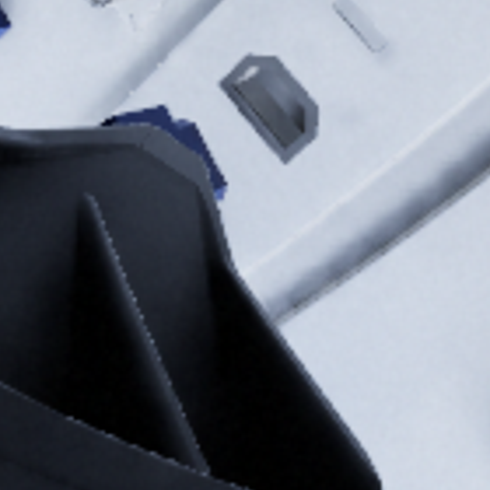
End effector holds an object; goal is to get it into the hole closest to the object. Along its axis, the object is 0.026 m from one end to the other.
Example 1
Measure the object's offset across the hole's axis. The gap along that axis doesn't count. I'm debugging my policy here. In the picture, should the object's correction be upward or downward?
Upward
